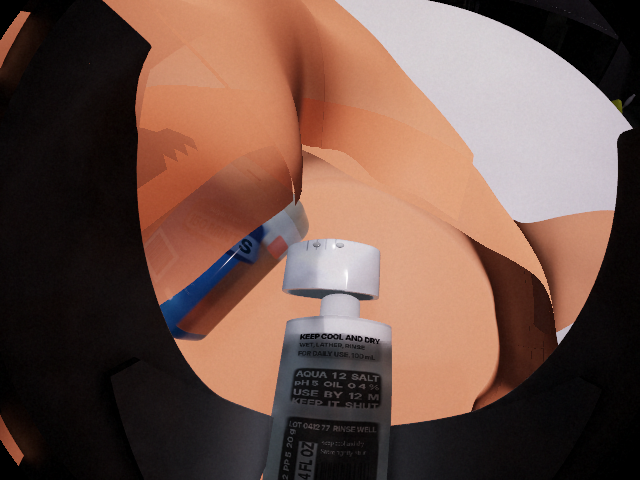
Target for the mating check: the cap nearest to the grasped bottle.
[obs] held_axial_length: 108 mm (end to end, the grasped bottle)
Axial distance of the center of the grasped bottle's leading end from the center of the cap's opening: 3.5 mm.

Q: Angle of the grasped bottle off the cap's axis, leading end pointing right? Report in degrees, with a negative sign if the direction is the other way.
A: 0
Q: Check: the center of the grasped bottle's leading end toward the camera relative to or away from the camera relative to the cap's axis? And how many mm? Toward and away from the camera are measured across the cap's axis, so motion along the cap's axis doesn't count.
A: Can't tell exactly from this view: probably between 8 mm toward and 4 mm away. I'd look again from closer, or from another side.
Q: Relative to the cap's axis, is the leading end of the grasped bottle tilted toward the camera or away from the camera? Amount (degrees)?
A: away, 17°
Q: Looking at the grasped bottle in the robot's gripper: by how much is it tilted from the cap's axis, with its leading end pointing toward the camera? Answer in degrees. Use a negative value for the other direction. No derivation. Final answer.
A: -17
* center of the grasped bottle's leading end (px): [340, 302]
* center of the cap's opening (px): [329, 294]
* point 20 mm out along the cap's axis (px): [325, 337]
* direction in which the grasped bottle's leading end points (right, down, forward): [0.10, -0.77, 0.63]
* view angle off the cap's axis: 80°
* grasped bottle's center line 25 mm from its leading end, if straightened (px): [335, 357]
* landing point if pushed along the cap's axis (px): [341, 295]
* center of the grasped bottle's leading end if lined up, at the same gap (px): [329, 302]
